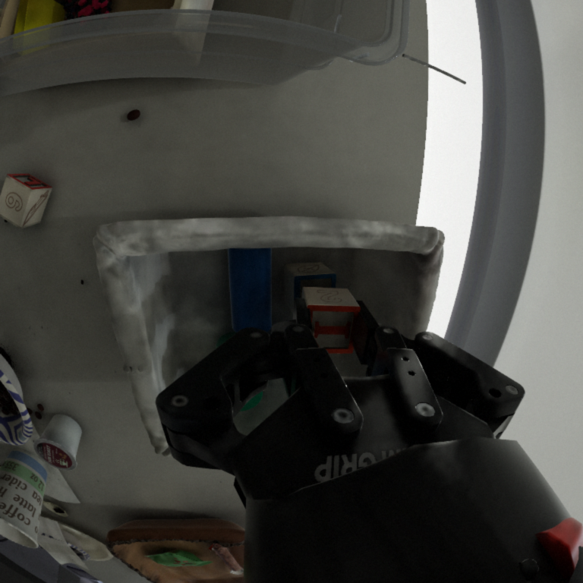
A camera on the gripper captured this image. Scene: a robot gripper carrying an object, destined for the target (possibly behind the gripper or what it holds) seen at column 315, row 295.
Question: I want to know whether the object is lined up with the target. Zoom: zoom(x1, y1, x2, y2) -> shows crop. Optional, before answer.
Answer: zoom(270, 260, 380, 370)
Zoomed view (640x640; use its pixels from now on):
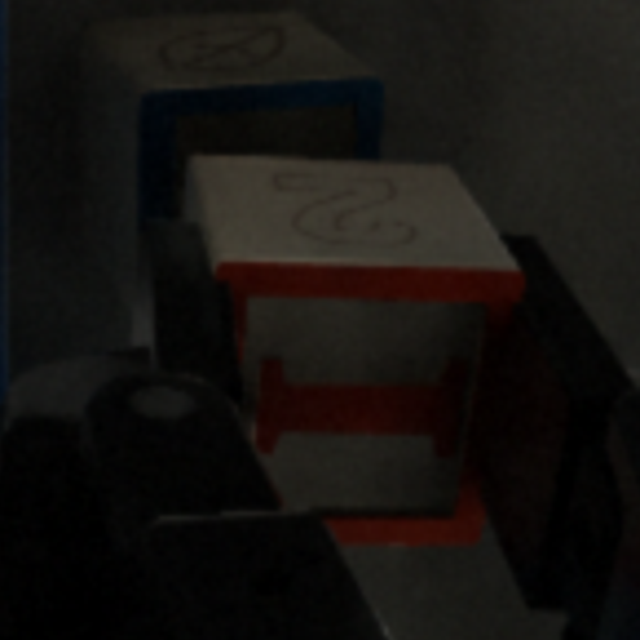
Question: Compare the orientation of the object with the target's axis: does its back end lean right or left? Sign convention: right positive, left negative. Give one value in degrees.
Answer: -12
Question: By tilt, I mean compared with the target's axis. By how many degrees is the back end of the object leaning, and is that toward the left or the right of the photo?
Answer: 12°, toward the left.
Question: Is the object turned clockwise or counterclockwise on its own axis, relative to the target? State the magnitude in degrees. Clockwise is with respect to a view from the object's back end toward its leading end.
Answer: Clockwise, 3°
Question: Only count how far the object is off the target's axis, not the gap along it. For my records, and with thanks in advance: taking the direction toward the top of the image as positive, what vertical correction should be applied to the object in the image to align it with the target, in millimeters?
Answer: +4 mm
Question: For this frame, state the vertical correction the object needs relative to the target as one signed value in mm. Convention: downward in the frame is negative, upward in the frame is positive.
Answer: +4 mm
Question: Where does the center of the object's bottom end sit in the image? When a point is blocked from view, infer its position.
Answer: [308, 287]
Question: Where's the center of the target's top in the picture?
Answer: [261, 204]
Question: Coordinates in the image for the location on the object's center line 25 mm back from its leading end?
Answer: [345, 392]
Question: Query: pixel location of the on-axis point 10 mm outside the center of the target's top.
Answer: [290, 237]
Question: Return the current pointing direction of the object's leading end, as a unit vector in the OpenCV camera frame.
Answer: [-0.04, -0.35, 0.94]
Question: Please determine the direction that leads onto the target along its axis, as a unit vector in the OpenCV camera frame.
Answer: [-0.25, -0.35, 0.90]
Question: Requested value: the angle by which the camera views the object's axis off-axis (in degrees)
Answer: 25°
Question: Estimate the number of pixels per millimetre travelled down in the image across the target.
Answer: 8.0
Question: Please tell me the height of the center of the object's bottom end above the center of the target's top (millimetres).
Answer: 14 mm
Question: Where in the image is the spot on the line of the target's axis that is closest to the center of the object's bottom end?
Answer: [302, 252]
